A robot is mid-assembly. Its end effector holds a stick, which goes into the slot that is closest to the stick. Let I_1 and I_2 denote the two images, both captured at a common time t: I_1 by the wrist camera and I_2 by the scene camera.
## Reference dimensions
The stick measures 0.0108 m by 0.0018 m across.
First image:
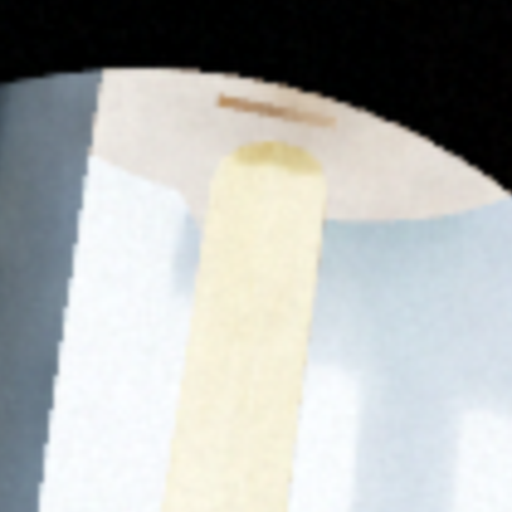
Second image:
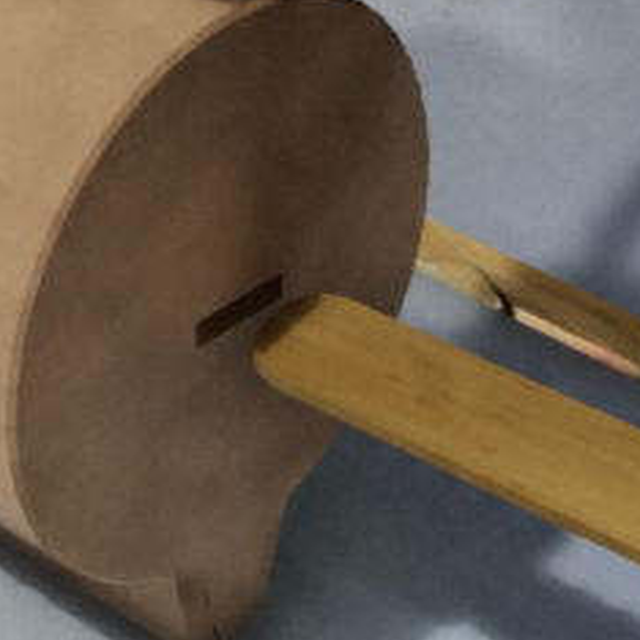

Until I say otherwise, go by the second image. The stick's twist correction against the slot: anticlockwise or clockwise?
The twist correction is clockwise.

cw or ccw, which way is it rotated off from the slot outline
ccw

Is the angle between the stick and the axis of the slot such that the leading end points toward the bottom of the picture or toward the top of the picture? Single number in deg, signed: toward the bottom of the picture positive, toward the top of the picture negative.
2

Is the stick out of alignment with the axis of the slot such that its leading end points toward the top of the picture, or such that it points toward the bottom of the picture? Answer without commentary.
Down

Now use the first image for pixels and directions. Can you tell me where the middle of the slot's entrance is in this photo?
(277, 112)

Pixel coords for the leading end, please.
(276, 144)

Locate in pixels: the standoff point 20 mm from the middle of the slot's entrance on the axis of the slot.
(244, 312)

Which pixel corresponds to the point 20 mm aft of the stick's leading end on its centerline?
(247, 346)

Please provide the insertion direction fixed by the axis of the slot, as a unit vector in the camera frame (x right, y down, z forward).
[0.15, -0.96, 0.24]

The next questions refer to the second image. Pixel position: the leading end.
(270, 323)

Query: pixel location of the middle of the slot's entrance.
(240, 309)

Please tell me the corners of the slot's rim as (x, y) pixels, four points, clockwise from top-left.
(196, 323), (283, 271), (281, 297), (196, 349)

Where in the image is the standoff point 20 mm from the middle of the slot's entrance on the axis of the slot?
(413, 400)

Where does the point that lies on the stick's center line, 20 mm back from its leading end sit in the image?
(449, 407)

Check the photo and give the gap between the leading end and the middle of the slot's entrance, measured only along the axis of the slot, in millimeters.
3

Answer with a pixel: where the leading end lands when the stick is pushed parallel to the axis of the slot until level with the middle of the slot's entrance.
(243, 309)

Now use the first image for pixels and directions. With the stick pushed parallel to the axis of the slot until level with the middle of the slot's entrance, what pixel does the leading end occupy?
(281, 113)
